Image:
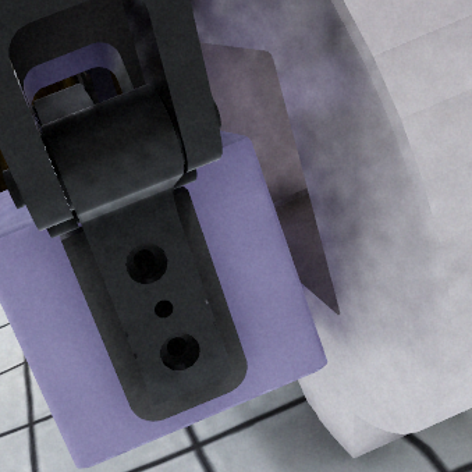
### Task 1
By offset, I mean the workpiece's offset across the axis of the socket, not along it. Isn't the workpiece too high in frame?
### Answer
No
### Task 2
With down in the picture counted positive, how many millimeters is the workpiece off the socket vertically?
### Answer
12.4 mm
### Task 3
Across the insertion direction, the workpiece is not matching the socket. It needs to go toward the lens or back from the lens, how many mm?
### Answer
Toward the lens, 7.1 mm.
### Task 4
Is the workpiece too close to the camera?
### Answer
No.
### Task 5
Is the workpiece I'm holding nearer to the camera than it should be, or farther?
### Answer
It's farther than it should be.
